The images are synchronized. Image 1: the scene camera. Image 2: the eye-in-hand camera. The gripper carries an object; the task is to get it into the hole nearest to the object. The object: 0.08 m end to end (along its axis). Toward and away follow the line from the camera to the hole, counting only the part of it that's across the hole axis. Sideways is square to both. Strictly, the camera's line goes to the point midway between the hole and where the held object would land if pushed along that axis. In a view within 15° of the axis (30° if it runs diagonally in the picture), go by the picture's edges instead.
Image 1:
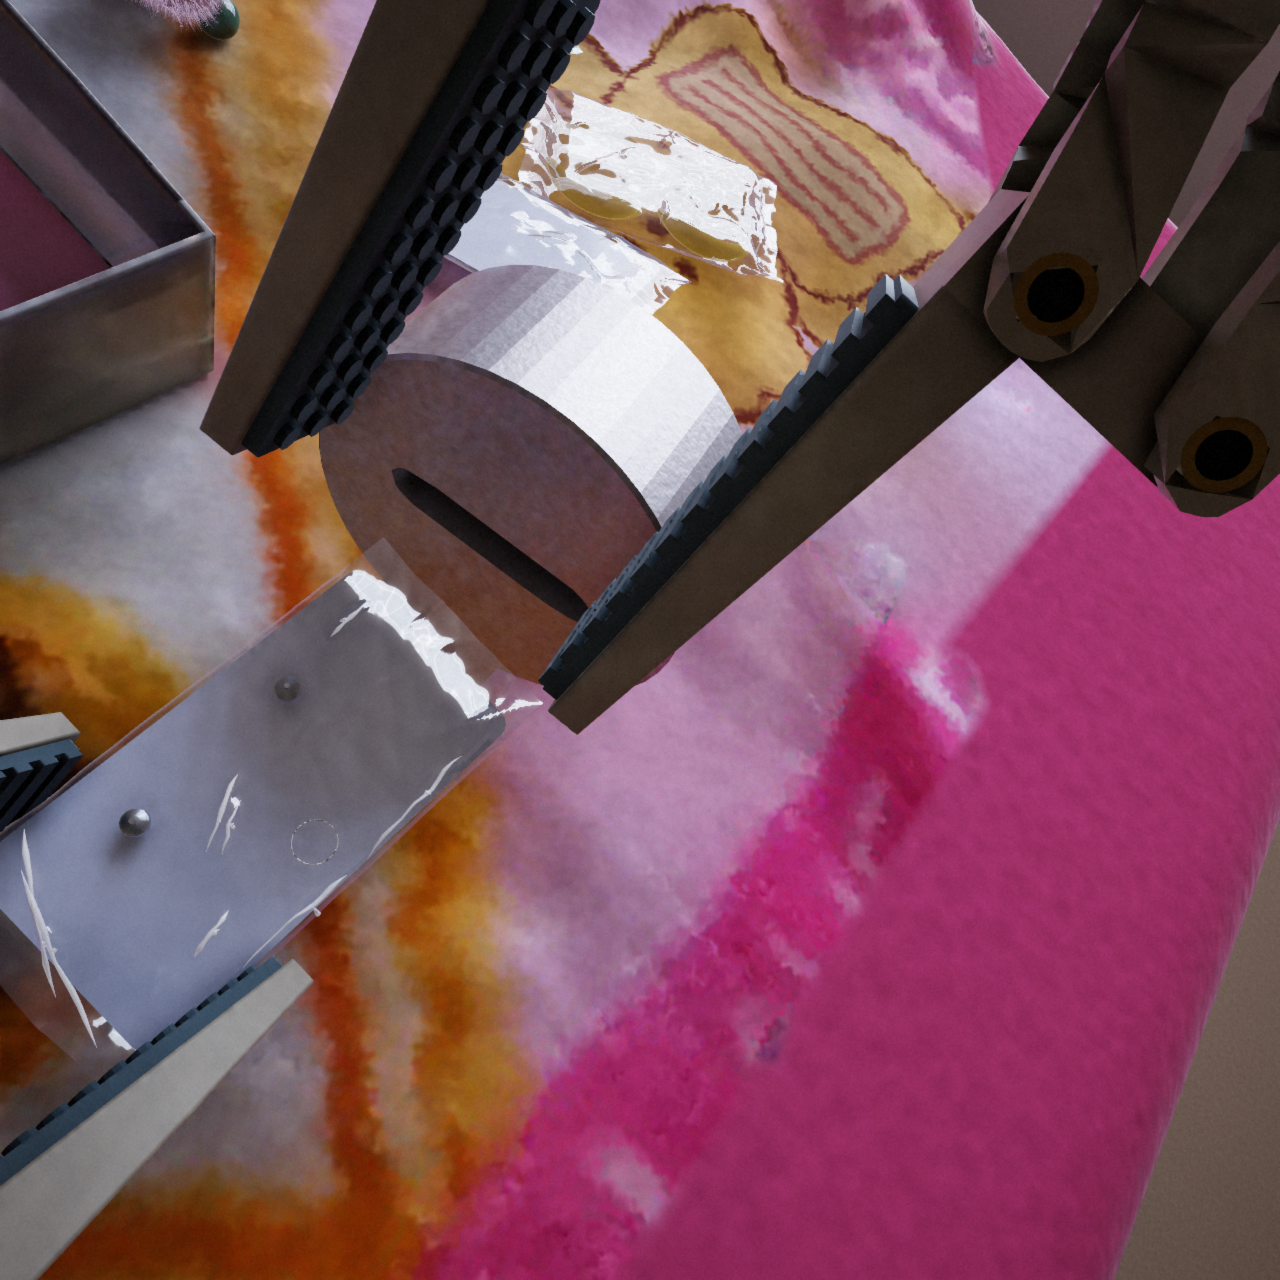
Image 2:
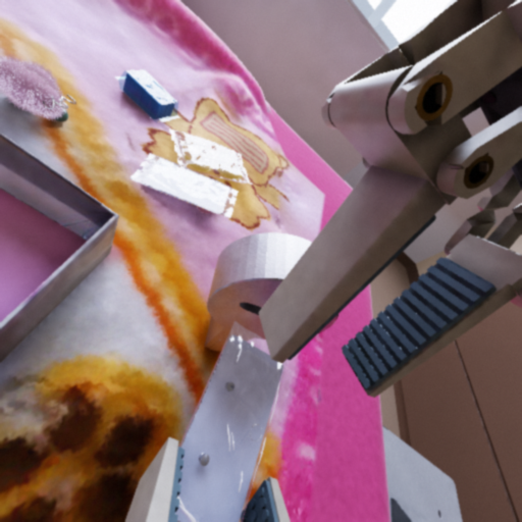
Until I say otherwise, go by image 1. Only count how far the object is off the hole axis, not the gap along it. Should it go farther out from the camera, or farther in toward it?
Farther in toward the camera, 10 mm.
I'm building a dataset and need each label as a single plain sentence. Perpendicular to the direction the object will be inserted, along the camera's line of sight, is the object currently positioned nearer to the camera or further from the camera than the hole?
It is positioned further from the camera.
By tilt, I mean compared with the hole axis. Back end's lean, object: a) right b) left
b
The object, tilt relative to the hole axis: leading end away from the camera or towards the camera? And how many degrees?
Towards, 13°
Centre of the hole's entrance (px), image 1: (492, 547)
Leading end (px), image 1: (463, 620)
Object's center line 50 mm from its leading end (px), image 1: (206, 835)
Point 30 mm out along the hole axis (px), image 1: (378, 678)
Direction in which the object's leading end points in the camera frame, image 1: [0.67, -0.63, 0.40]
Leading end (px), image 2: (263, 337)
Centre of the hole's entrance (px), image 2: (271, 316)
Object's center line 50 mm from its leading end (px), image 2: (223, 447)
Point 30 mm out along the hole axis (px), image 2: (268, 377)
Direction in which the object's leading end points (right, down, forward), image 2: [0.34, -0.77, 0.54]
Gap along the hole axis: 8 mm
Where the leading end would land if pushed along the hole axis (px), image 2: (264, 324)
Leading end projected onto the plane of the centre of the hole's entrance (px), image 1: (489, 589)
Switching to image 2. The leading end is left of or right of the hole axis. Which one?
Left
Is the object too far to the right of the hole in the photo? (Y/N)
N
